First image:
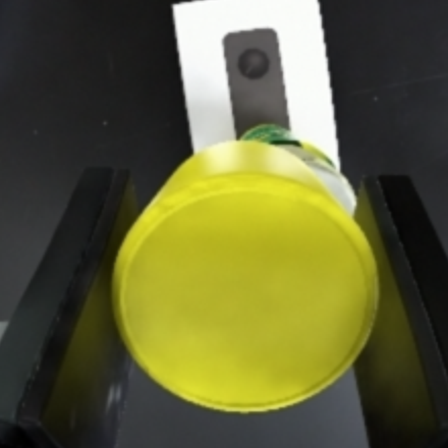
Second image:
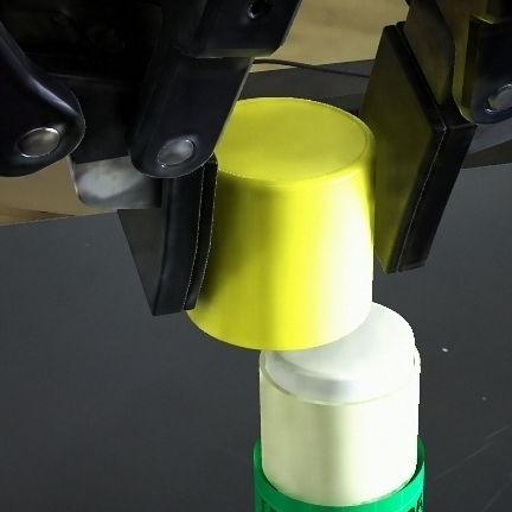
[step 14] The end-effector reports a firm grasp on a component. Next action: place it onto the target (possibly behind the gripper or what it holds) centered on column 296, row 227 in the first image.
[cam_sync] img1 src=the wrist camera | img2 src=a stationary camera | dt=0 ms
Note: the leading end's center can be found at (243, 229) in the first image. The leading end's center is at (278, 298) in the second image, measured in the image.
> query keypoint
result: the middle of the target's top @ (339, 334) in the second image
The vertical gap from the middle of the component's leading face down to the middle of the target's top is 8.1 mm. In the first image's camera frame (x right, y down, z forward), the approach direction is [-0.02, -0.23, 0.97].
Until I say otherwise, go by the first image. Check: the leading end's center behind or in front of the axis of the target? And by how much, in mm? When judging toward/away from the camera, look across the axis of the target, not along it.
4.1 mm in front

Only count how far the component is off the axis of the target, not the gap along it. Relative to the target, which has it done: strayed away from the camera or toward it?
toward

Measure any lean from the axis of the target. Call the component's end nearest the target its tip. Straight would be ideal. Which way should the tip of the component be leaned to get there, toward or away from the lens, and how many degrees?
Away from the lens, 1.6°

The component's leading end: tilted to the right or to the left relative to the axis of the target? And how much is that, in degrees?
0.3 degrees left

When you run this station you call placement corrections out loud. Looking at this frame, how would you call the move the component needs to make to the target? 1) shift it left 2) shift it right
2
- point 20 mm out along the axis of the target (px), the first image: (312, 265)
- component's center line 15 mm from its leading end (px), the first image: (244, 263)
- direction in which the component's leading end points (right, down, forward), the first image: [-0.04, -0.26, 0.97]
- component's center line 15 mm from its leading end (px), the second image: (278, 217)
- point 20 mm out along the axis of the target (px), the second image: (340, 228)
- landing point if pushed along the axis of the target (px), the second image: (278, 340)
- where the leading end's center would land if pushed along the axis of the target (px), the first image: (244, 217)

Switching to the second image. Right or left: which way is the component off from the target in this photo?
It's off to the left.

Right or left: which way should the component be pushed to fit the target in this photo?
It should be pushed to the right.
